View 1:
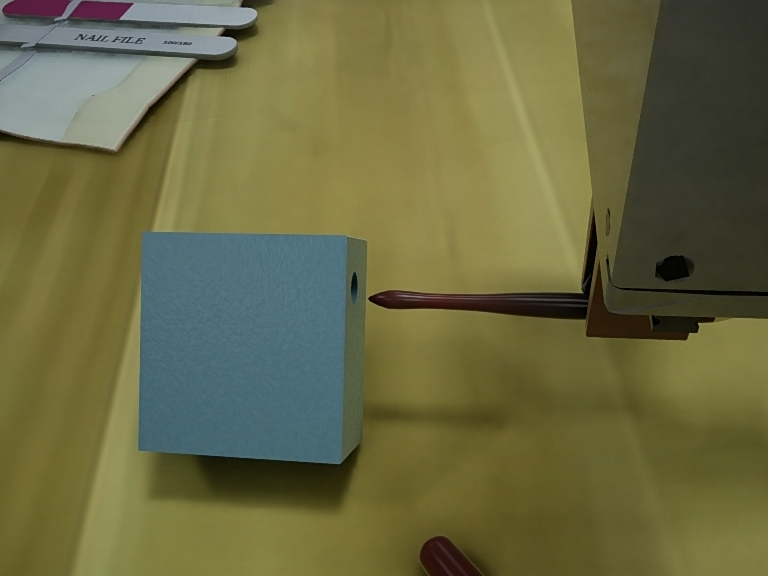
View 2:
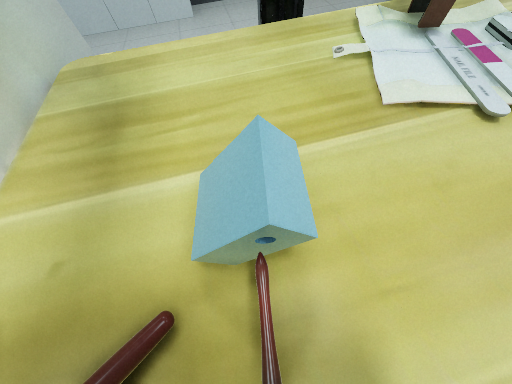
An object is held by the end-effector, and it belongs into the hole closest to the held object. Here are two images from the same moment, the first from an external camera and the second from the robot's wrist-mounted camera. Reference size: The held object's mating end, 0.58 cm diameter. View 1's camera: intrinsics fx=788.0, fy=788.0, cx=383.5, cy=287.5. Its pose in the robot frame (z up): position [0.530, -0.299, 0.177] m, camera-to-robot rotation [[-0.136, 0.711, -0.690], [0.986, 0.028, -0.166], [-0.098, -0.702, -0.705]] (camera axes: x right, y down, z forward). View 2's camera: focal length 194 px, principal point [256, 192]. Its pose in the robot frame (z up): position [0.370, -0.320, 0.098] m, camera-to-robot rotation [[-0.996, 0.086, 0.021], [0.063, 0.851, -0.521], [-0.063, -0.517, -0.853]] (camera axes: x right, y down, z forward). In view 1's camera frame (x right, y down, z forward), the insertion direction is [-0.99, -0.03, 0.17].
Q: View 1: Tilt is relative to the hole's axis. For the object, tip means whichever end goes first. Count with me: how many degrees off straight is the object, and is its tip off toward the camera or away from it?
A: 2 degrees, toward the camera.

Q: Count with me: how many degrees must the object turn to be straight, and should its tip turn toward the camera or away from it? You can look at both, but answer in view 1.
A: 2 degrees, away from the camera.

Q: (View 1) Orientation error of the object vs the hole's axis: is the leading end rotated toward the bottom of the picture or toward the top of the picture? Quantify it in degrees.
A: 0°
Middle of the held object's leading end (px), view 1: [367, 298]
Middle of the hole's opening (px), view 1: [354, 288]
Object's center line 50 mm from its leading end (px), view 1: [539, 305]
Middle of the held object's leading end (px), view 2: [260, 251]
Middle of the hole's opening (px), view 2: [265, 240]
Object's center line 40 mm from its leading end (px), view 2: [270, 370]
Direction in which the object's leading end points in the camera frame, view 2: [-0.08, -0.86, 0.50]
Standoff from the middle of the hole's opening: 4 mm
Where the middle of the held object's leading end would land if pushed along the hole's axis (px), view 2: [259, 241]
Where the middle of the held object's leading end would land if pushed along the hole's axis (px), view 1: [353, 298]

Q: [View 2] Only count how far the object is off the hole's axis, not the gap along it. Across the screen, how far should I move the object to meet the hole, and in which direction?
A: 3 mm to the right

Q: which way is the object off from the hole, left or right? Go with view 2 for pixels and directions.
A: left

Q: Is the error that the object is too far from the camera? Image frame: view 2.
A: Yes

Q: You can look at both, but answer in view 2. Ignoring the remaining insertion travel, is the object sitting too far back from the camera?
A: Yes.
